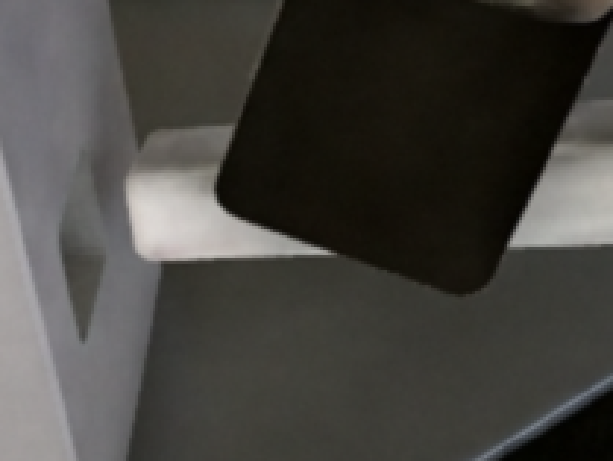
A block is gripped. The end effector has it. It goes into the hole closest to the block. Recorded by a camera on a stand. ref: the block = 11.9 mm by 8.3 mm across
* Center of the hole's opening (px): (83, 243)
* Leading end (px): (139, 195)
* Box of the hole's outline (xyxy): [56, 140, 107, 352]
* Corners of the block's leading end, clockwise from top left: (144, 126), (157, 211), (134, 267), (119, 177)
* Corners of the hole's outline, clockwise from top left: (84, 140), (107, 248), (83, 352), (56, 237)
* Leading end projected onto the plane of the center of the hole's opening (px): (82, 198)
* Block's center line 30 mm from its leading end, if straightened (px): (501, 171)
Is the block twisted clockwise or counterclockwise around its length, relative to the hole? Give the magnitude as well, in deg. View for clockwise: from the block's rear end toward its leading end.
Clockwise, 10 deg
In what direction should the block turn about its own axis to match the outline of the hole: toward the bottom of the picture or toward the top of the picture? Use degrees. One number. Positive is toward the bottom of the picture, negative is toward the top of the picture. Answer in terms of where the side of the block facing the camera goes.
+10
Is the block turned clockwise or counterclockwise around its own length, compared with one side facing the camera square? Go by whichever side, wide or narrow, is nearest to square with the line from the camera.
Counterclockwise
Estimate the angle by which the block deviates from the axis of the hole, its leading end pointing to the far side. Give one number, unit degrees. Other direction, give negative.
+2
